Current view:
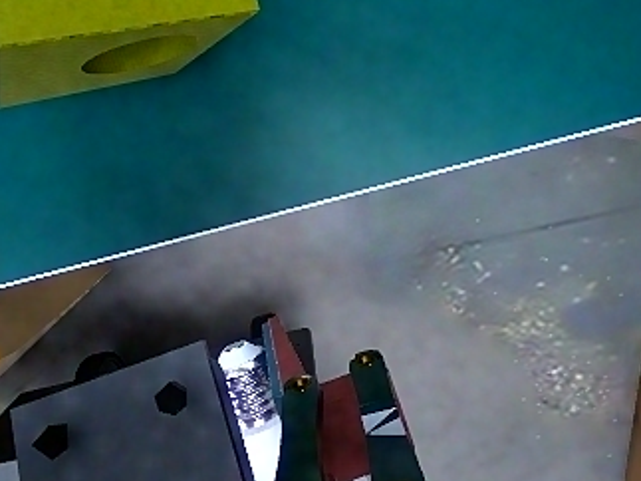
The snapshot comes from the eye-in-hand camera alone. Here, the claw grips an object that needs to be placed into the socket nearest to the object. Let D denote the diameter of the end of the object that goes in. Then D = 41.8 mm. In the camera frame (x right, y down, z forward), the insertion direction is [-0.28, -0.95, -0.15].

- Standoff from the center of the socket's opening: 115.9 mm
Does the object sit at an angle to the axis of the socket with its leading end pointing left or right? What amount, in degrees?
Left, 2°
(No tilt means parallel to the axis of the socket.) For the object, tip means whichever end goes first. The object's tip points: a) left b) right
a
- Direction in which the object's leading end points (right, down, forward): [-0.33, -0.94, 0.01]
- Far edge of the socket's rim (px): (145, 67)
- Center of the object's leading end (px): (234, 345)
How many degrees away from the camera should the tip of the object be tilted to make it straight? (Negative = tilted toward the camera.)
-10°
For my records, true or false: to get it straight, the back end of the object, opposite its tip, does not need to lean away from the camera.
False
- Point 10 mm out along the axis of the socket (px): (150, 83)
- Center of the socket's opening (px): (141, 55)
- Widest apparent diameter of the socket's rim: 121 px
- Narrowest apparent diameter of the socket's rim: 27 px
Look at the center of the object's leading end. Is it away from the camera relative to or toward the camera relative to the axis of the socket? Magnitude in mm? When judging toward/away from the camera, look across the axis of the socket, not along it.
Unclear from this view: somewhere between 8.0 mm toward and 6.0 mm away. A closer look or another angle would help.
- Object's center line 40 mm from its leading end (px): (267, 441)
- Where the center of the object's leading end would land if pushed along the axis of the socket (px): (141, 54)
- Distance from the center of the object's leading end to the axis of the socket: 2.3 mm
